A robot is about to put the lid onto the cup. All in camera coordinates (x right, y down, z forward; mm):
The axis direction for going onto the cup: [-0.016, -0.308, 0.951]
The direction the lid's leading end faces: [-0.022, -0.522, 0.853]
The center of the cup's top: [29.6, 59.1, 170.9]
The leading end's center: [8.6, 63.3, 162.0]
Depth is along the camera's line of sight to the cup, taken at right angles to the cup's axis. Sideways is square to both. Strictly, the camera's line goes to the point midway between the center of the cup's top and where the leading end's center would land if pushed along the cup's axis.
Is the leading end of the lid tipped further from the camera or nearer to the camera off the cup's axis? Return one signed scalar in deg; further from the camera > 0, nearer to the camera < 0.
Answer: -13
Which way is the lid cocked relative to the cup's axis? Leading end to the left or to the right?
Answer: right
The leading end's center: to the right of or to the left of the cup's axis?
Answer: left
